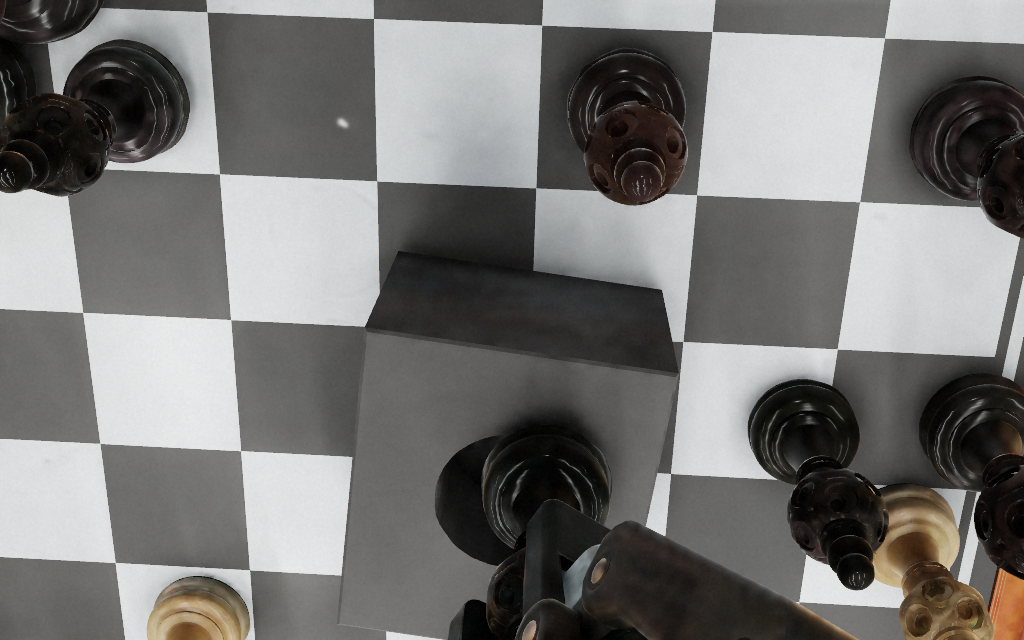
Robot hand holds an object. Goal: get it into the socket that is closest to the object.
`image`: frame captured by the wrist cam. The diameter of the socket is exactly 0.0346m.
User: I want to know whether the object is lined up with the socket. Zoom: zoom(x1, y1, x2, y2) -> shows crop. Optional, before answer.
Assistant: zoom(320, 260, 700, 640)
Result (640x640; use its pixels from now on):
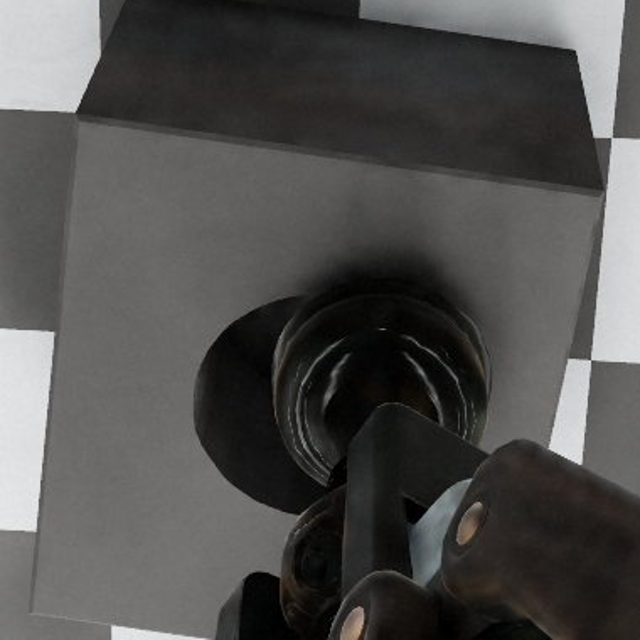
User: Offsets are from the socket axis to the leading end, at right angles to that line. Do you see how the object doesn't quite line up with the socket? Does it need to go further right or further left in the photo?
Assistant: It needs to go further left.
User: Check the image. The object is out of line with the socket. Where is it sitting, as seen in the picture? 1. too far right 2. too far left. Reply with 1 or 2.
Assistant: 1
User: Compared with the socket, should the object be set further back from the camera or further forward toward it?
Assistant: Further back
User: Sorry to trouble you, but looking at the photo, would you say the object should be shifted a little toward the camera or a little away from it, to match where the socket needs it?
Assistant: away
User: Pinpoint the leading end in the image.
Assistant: [382, 373]
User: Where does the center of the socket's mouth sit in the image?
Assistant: [322, 409]
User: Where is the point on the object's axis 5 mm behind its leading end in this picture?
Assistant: [381, 393]
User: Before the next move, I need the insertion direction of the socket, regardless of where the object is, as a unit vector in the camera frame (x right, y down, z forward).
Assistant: [0.05, -0.38, 0.92]
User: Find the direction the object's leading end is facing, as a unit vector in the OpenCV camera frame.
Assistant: [0.06, -0.38, 0.92]
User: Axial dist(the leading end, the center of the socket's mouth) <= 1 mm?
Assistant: no
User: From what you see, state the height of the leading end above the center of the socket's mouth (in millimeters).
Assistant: 4 mm
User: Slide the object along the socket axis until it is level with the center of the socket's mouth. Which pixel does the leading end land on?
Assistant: [383, 358]
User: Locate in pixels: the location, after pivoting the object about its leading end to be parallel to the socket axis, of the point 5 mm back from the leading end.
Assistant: [381, 393]
